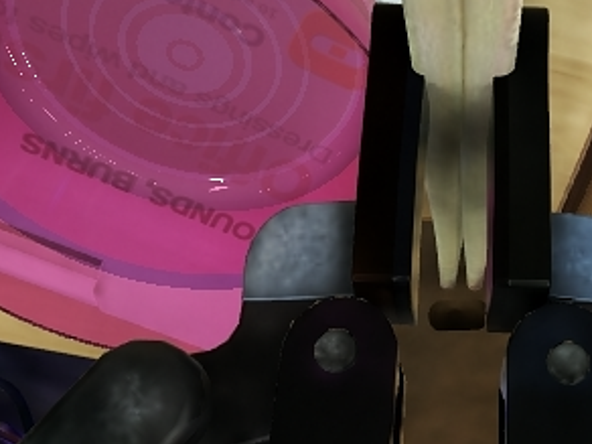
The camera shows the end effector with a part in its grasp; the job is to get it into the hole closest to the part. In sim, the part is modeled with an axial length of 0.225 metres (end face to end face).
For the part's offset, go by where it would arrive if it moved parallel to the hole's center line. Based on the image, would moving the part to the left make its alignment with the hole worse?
No

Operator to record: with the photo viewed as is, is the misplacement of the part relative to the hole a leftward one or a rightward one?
Rightward

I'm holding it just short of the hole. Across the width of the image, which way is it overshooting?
To the right.

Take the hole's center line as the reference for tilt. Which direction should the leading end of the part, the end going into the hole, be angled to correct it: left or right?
right

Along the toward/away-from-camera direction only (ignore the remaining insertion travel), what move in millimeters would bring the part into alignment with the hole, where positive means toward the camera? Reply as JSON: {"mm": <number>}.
{"mm": 7.6}

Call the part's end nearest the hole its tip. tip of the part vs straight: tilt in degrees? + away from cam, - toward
+18°

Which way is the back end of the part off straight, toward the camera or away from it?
Toward the camera, by 18°.

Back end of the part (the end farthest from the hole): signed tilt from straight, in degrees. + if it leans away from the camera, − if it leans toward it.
-18°
